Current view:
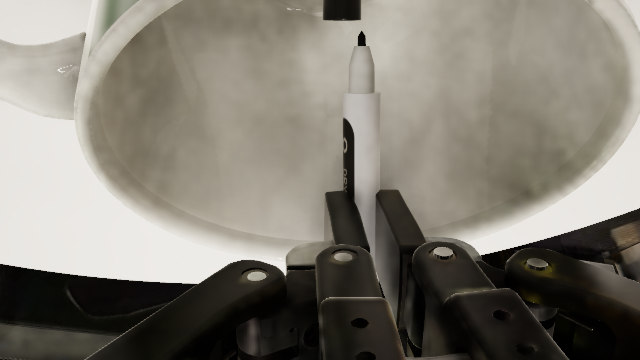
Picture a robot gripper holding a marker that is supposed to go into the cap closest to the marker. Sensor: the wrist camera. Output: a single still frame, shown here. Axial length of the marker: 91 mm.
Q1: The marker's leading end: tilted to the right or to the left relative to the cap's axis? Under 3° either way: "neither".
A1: neither
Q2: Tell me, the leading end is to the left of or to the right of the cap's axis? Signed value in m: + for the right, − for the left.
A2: 0.0052
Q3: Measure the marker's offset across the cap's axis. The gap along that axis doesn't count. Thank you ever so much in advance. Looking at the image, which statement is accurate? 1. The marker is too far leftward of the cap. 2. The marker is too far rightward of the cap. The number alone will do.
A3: 2
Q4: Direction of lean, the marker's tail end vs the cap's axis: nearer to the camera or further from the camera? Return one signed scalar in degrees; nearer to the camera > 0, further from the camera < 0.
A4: 1
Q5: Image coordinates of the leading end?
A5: (361, 30)
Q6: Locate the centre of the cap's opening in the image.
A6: (341, 20)
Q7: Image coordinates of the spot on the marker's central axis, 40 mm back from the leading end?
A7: (361, 180)
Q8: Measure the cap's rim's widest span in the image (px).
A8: 28 px
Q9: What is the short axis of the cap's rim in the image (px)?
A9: 1 px
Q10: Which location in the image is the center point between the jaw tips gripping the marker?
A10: (359, 222)
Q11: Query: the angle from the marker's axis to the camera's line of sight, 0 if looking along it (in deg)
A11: 89°
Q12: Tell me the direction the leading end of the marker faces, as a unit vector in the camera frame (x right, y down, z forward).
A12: [-0.01, -0.98, -0.22]
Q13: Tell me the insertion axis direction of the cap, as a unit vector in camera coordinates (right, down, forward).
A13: [0.00, -0.97, -0.24]
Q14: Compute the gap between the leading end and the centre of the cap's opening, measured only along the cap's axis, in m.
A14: 0.0025 m
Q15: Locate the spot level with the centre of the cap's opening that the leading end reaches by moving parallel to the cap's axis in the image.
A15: (361, 20)
